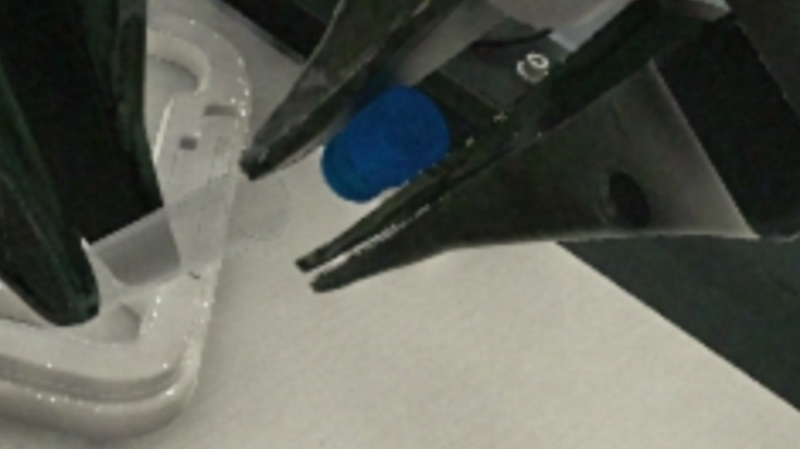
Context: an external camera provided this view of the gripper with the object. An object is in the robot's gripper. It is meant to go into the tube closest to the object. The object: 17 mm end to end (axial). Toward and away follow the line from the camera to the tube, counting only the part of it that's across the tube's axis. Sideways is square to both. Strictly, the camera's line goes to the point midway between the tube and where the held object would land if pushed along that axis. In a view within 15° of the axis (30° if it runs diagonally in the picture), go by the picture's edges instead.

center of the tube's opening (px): (258, 201)
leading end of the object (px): (346, 173)
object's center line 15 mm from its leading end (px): (406, 130)
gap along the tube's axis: 15 mm
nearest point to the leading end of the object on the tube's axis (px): (313, 174)
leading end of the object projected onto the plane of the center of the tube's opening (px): (290, 199)
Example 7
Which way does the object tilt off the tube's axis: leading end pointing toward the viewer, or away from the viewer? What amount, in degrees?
toward, 5.6 degrees
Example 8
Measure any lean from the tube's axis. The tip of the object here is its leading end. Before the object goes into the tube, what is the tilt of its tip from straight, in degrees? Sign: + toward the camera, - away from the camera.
+5.6°
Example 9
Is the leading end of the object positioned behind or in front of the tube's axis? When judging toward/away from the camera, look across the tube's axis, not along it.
behind
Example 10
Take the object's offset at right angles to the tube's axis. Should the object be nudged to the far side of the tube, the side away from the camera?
No
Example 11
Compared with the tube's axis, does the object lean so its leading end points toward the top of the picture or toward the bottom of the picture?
down
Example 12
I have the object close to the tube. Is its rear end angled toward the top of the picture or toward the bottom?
Top
